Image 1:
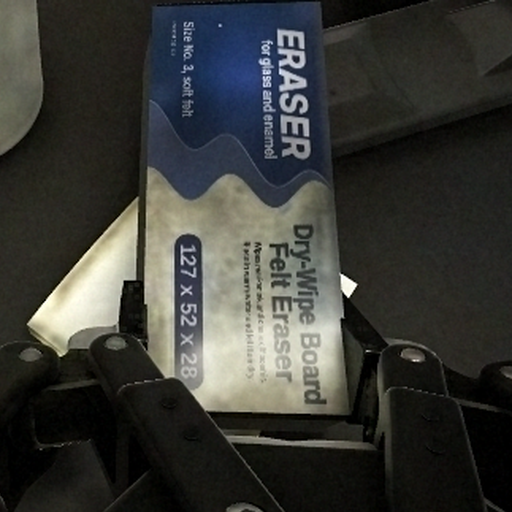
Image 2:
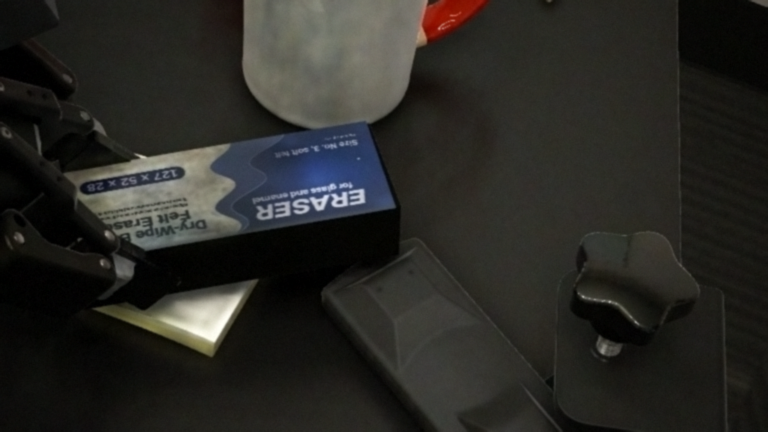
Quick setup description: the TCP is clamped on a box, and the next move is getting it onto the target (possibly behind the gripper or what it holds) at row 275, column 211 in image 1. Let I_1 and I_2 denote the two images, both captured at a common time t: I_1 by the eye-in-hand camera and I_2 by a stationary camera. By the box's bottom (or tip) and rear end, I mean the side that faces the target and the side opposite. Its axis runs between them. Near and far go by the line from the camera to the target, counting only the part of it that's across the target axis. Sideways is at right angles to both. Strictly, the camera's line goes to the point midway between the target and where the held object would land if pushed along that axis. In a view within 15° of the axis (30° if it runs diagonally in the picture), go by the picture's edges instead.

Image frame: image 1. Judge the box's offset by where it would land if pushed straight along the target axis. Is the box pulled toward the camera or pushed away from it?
pushed
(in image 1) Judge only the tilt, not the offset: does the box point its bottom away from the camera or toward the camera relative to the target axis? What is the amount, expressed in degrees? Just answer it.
away, 6.8°
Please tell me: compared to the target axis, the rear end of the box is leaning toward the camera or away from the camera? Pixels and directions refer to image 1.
toward
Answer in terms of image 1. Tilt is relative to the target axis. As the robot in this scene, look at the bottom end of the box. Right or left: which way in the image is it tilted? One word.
right
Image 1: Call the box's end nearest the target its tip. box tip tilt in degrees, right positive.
2.2
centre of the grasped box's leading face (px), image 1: (220, 226)
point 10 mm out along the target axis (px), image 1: (216, 262)
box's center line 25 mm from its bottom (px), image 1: (230, 191)
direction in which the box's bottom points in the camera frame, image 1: [0.07, 0.30, 0.95]
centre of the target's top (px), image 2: (194, 248)
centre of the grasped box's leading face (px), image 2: (229, 235)
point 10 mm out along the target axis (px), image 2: (195, 232)
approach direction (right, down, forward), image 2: [-0.10, 0.66, 0.75]
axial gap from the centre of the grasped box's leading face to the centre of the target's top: 8 mm
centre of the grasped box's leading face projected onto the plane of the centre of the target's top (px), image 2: (228, 248)
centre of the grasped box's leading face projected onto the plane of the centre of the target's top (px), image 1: (216, 238)
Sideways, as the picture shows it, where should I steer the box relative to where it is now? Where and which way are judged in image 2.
Further left
